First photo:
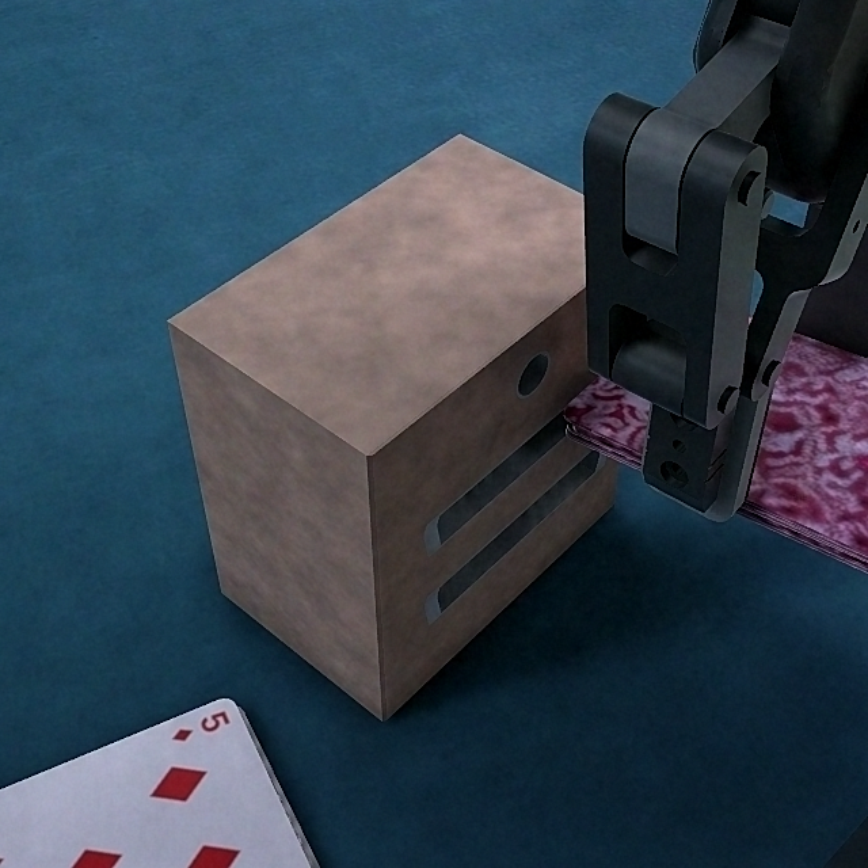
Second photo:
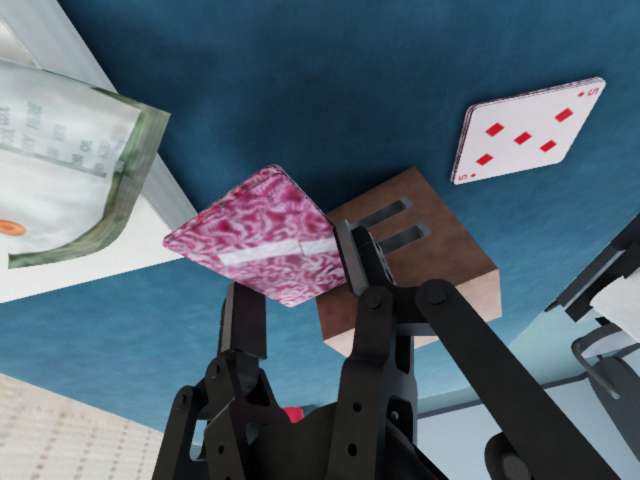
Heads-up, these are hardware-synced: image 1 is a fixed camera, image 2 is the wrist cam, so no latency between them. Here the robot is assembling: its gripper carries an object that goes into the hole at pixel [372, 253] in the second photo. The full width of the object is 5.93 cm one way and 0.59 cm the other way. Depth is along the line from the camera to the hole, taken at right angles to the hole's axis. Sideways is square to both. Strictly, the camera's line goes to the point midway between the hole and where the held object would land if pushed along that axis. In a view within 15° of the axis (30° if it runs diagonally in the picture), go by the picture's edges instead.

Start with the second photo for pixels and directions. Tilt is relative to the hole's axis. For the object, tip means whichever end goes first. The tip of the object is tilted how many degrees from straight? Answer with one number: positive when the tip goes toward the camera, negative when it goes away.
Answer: -5°
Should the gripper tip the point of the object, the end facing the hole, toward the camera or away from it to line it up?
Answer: Toward the camera
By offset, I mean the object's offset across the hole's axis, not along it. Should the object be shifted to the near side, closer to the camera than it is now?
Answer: No
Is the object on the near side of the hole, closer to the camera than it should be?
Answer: Yes
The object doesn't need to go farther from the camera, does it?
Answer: Yes, it does.
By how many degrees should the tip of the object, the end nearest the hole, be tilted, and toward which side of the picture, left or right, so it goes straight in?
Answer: 5° to the left
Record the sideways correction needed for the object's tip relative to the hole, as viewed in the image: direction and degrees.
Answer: Left, 5°
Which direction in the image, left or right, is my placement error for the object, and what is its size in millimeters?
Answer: Left, 33 mm
